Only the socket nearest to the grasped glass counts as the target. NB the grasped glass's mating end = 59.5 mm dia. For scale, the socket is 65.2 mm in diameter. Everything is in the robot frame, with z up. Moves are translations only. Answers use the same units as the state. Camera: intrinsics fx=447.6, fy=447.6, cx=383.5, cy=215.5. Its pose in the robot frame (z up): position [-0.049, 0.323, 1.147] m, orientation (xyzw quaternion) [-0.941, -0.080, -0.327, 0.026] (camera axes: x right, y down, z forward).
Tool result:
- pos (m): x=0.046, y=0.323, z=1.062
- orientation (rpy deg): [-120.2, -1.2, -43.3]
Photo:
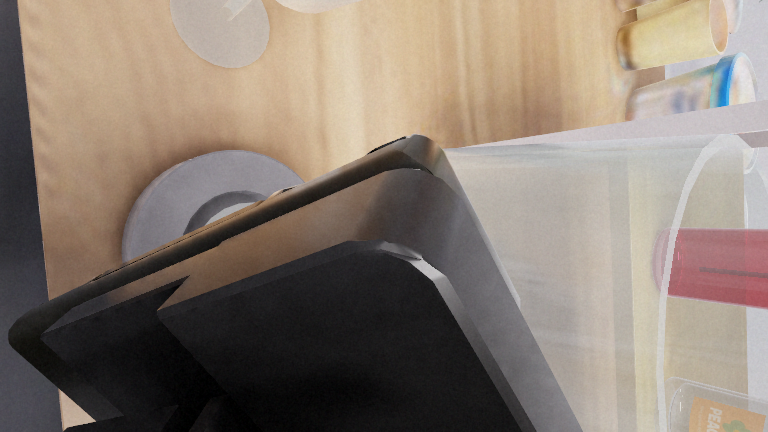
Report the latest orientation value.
[-120.2, -1.2, -43.3]

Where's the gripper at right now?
x=0.046, y=0.323, z=1.062

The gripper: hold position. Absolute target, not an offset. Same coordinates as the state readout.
x=0.046, y=0.323, z=1.062

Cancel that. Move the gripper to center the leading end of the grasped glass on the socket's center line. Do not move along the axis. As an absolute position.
x=0.050, y=0.328, z=1.062
